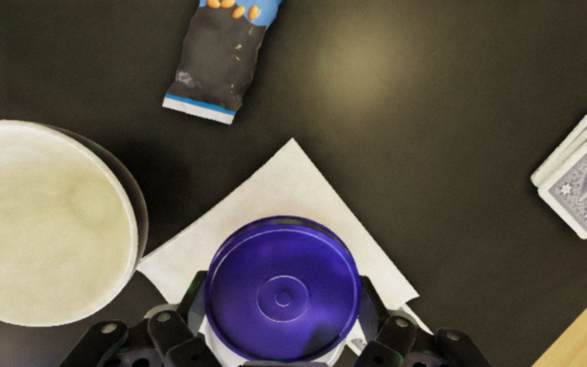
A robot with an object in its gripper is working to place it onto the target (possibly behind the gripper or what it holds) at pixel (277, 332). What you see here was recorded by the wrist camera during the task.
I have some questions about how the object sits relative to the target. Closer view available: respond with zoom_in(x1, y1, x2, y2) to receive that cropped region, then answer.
zoom_in(110, 17, 460, 367)
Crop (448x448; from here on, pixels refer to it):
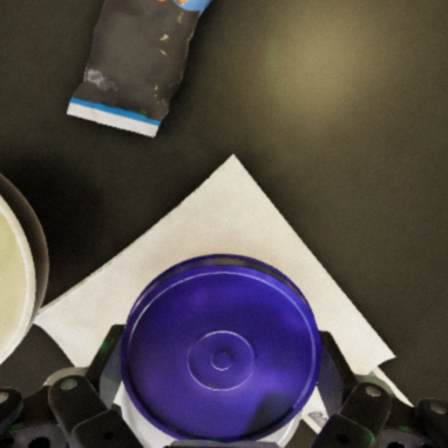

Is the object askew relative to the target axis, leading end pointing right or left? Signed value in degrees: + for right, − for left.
0.2

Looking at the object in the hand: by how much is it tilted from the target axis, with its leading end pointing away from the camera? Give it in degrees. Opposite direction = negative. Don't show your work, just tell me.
-0.3

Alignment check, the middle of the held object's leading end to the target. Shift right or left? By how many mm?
4 mm left

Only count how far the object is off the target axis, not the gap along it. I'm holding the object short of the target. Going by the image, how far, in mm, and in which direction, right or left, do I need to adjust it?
4 mm, left

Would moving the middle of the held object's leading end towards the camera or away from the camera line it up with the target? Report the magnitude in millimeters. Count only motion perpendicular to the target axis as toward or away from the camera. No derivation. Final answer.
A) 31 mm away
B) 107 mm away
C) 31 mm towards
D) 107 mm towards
A
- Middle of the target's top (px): (213,403)
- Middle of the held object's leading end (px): (221,345)
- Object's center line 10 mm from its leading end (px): (221,359)
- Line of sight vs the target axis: 39.7 degrees

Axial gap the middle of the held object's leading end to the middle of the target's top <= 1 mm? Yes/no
Yes
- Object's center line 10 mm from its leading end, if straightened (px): (222,359)
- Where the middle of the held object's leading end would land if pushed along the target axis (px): (221,344)
